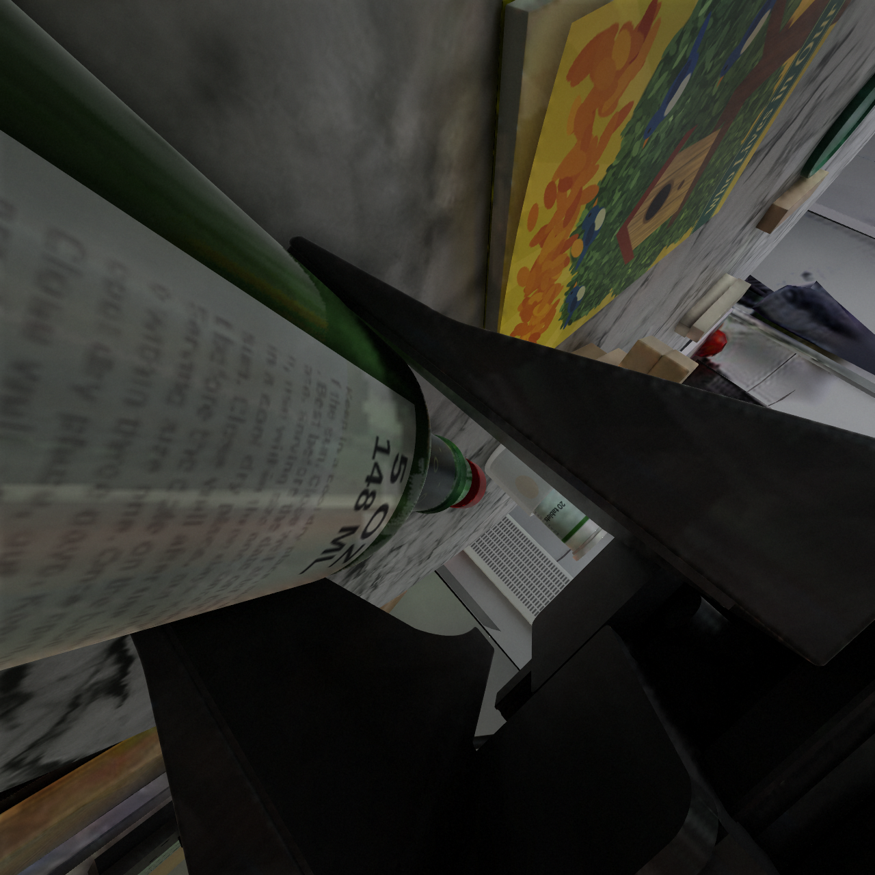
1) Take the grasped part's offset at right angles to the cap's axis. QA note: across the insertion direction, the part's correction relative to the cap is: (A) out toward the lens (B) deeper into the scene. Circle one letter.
B
